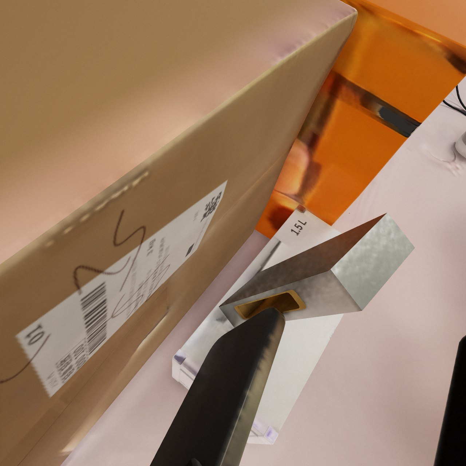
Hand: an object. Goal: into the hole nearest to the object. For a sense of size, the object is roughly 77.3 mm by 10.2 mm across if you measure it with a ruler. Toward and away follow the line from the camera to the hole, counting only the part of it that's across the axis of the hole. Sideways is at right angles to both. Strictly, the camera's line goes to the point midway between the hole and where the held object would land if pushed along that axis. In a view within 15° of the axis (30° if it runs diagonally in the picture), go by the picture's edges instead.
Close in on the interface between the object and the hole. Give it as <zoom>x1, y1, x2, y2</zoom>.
<zoom>30, 216, 280, 466</zoom>
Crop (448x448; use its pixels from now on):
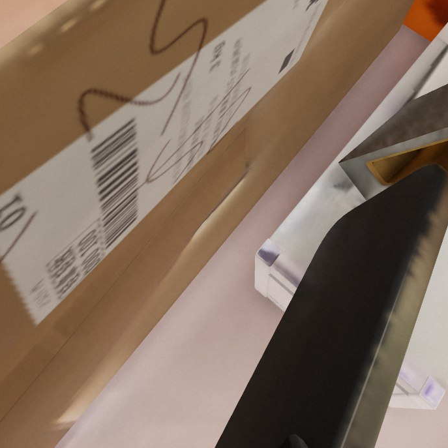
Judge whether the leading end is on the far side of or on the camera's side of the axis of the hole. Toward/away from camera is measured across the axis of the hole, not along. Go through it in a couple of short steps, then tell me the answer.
Leading end at (392, 196), hole at (418, 163)
Gap along the axis ≈ 10.7 mm
Pushed straight in, it lands at (411, 178)
Its miss has a component of 15.0 px away from the camera
Scale that way ≈ 1.04 px/mm
Offset = 15.0 / 1.04 = 14.4 mm
So: far side
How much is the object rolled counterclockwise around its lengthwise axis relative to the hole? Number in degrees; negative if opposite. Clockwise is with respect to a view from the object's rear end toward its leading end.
1
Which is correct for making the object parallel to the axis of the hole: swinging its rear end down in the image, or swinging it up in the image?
up
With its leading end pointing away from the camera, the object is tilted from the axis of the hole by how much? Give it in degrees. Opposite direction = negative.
18
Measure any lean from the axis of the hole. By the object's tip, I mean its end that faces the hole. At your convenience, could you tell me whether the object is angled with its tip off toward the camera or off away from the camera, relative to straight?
Away
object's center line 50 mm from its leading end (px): (338, 319)
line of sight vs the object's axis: 55°
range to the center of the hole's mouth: 22.0 cm
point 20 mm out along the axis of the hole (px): (380, 200)
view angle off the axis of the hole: 66°
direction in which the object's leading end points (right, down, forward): [0.37, -0.56, 0.74]
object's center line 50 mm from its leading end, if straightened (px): (289, 294)
